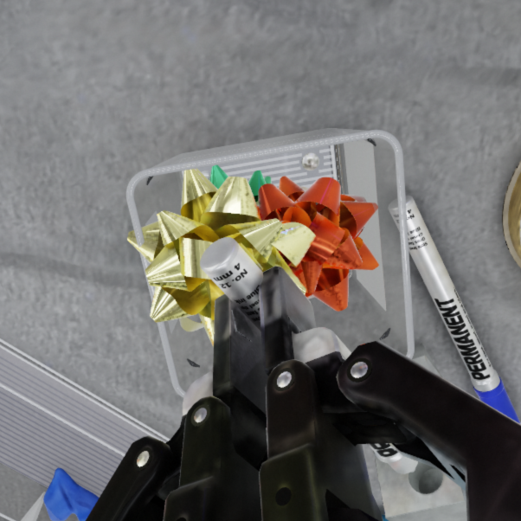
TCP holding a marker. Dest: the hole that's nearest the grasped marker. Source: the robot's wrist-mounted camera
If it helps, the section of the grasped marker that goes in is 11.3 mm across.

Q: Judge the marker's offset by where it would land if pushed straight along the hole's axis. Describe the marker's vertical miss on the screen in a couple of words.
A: Too far up

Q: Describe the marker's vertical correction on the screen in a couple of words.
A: Move it down

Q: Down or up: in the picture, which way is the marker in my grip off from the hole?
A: up

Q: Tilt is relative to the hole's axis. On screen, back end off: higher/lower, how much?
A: Higher, 7°

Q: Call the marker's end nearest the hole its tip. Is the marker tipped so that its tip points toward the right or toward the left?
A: Its tip points toward the right.

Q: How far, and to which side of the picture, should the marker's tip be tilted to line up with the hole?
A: 2° to the left

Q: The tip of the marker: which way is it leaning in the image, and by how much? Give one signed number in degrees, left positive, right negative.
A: -2°

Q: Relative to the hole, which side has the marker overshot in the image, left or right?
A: Left

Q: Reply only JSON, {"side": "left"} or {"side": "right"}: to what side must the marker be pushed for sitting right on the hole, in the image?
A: {"side": "right"}

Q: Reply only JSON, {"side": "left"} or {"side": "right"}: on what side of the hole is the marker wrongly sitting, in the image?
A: {"side": "left"}
